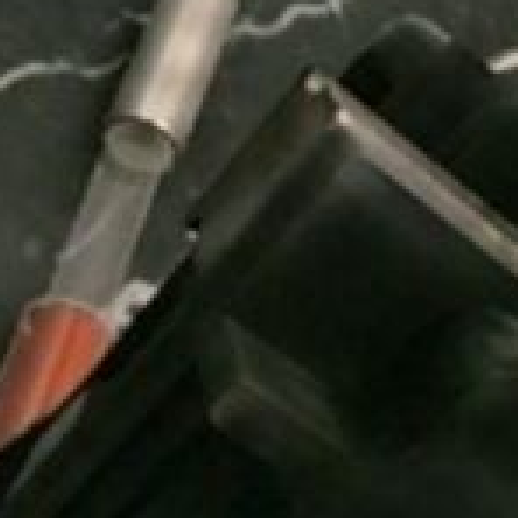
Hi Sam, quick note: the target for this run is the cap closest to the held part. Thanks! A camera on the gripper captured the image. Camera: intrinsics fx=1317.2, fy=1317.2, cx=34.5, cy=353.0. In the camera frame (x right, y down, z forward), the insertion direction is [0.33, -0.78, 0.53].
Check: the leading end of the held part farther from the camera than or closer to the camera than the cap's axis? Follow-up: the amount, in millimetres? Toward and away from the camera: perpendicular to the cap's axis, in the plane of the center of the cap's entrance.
farther, 2 mm
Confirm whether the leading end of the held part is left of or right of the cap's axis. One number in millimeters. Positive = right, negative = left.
0
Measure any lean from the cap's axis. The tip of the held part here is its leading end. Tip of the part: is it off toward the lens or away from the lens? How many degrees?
Away from the lens, 2.6°
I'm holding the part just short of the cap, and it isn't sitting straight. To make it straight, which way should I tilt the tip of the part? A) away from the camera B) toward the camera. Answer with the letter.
B
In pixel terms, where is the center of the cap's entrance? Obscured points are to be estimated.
(139, 146)
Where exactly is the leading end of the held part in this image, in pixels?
(130, 164)
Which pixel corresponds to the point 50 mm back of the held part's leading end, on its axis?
(43, 396)
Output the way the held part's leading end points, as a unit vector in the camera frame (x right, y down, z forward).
[0.30, -0.77, 0.57]
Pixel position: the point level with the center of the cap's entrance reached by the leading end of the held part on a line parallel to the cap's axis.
(134, 154)
